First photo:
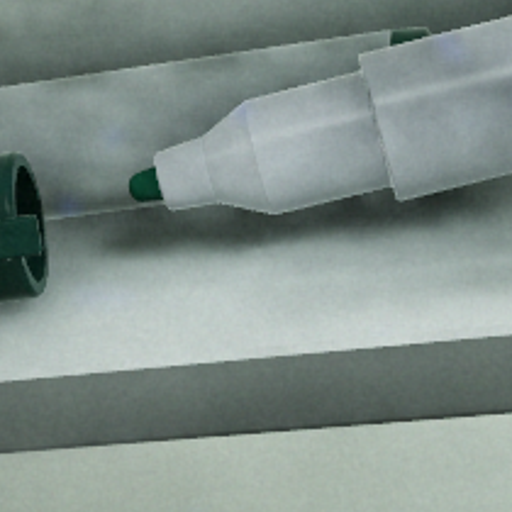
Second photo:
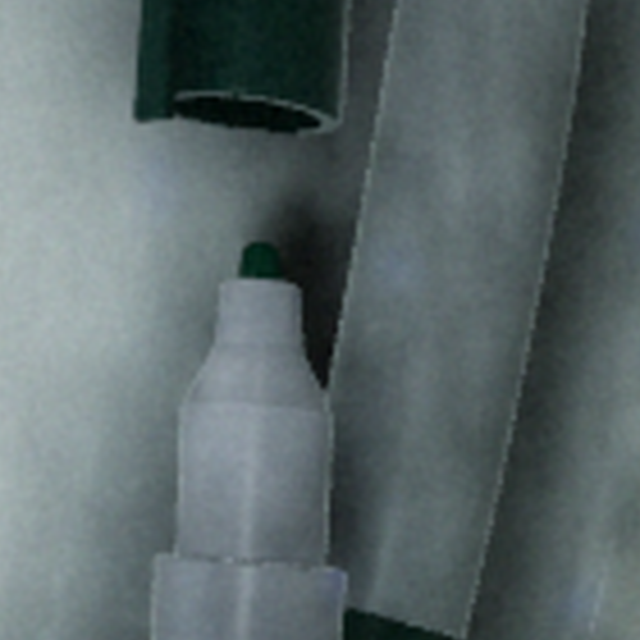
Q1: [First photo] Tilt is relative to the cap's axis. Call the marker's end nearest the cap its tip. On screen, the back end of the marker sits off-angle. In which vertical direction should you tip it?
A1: Down

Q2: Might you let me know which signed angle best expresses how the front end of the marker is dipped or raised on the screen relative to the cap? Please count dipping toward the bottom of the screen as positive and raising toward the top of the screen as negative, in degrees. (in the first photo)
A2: +5.0°

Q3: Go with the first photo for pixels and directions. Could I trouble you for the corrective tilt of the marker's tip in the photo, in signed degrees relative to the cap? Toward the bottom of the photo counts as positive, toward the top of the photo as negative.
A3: -5.0°

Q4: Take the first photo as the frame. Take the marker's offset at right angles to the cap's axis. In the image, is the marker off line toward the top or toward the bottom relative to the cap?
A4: Toward the top

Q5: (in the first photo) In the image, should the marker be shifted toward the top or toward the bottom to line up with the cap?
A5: Toward the bottom

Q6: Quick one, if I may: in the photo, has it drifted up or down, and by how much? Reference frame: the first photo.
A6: Up, 2.0 mm

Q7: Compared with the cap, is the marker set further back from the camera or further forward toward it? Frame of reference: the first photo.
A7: Further back
